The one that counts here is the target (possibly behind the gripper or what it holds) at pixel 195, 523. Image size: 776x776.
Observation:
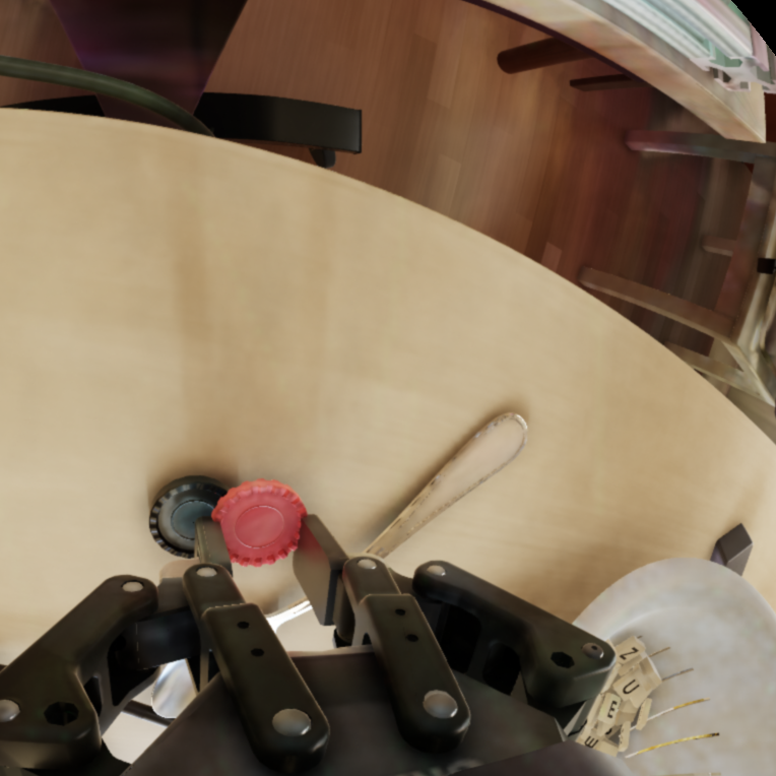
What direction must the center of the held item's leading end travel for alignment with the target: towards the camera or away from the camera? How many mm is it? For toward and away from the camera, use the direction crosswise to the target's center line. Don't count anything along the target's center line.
away, 0.6 mm

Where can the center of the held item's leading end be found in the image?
(257, 520)

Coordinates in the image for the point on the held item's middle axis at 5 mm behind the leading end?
(260, 528)

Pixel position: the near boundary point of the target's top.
(184, 483)

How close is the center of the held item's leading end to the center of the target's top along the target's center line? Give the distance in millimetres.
7.5 mm

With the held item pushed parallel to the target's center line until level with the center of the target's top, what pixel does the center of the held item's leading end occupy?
(253, 507)

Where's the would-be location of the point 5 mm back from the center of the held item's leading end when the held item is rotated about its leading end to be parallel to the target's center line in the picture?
(260, 528)
